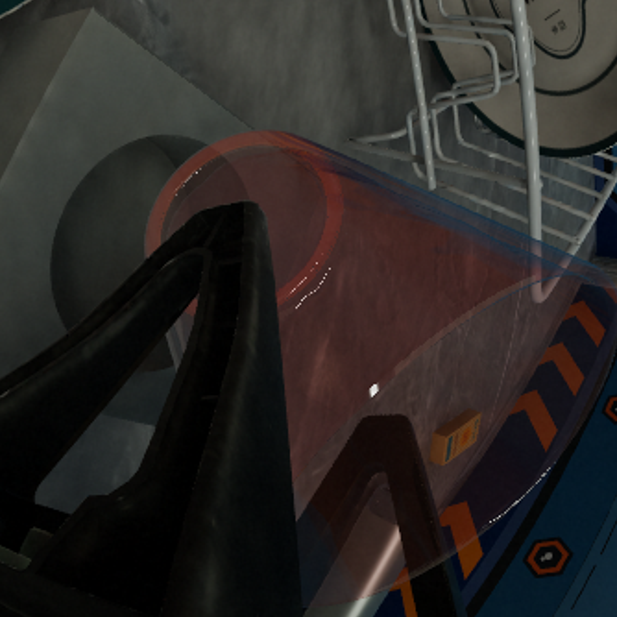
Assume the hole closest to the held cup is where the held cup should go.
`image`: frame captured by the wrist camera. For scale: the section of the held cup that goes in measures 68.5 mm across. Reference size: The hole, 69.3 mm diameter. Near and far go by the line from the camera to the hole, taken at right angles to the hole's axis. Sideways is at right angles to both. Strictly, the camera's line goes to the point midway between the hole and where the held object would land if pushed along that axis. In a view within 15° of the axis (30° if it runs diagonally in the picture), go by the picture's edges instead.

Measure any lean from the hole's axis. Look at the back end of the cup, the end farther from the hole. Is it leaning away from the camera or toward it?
Toward it
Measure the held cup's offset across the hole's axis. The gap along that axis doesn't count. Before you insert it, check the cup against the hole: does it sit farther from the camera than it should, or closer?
Farther
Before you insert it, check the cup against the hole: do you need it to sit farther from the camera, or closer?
Closer
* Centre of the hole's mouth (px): (164,257)
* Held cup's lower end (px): (247,229)
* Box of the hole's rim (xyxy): [50, 134, 255, 372]
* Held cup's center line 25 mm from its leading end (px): (287,274)
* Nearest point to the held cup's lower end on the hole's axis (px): (191,268)
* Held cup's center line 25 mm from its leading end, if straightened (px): (314,246)
